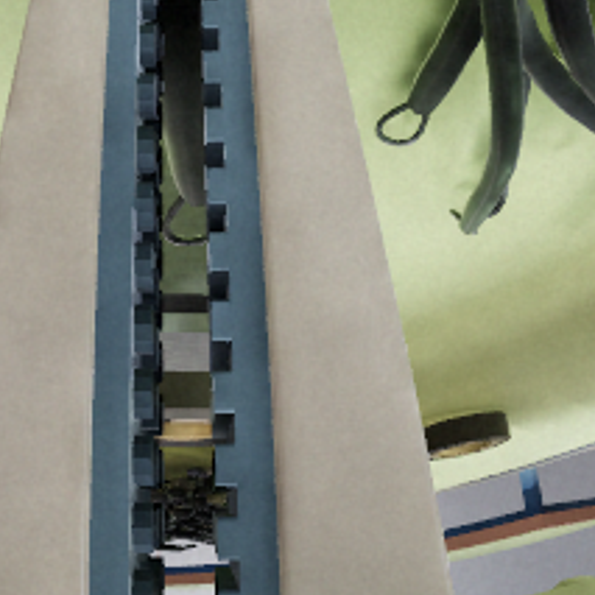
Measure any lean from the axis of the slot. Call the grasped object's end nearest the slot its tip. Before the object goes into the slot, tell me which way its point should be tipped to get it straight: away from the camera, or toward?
Toward
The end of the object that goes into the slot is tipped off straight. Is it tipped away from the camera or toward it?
away
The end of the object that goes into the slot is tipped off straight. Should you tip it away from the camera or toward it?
toward
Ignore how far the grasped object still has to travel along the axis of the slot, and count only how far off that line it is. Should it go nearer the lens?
Yes
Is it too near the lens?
No
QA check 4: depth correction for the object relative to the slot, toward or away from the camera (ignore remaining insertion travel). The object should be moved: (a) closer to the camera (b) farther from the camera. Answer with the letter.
a
